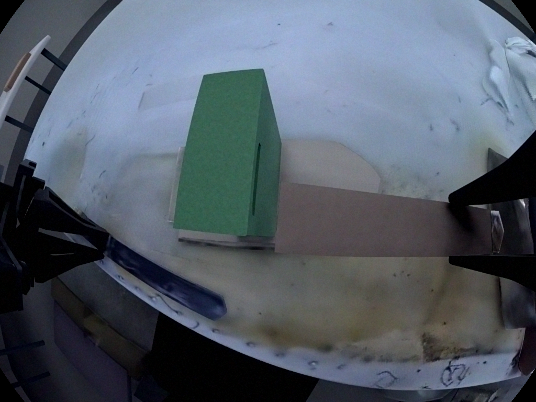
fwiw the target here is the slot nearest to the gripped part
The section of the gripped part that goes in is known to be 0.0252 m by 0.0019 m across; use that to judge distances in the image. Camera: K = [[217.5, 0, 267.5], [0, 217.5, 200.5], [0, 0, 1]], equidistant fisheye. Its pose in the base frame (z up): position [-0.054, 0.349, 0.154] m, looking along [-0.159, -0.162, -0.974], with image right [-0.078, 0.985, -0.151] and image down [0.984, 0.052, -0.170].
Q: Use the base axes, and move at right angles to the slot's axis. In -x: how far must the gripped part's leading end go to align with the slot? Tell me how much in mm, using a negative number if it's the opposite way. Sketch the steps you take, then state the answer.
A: Move down in the image ≈ -13.6 mm, along [0.98, 0.00, -0.18]
Move away from the camera ≈ 3.4 mm, along [-0.18, 0.00, -0.98]
x: -13.6 × 0.98 + 3.4 × -0.18 = -13.9 mm
So: 13.9

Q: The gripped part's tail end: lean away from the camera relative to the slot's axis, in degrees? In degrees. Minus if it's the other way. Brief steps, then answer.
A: If it were straight, the gripped part would be seen about 83° from end-on
It's seen about 92° from end-on
Its tail end leans 92 - 83 = 9° away from the camera, so its leading end points towards the camera
So: 9

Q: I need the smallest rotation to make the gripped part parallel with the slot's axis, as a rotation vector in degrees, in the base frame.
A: [9, 0, 1]

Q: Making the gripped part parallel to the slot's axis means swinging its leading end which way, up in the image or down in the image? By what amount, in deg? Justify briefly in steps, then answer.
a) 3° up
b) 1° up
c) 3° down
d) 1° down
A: Leading end at (277, 216)
50 mm back along its center line: (401, 226)
If it were straight, that would be at (411, 222)
The difference has a component of 5.9 px down in the image
At about 2.6 px/mm, that's 5.9 / 2.6 = 2.3 mm
Its tail end leans asin(2.3 / 50) = 3° that way, so its leading end points up in the image
So: c

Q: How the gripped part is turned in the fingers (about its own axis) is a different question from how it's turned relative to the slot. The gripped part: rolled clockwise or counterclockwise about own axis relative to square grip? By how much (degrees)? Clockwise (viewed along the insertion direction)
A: Counterclockwise, 1°

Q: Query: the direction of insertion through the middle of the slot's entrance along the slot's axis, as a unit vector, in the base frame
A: [0.00, -1.00, 0.00]
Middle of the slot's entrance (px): (256, 177)
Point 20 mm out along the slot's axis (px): (310, 179)
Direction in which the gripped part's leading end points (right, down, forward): [-1.00, -0.09, 0.02]
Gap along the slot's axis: 9.1 mm
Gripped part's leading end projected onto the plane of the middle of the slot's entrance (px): (252, 214)
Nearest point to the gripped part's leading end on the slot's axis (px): (280, 178)
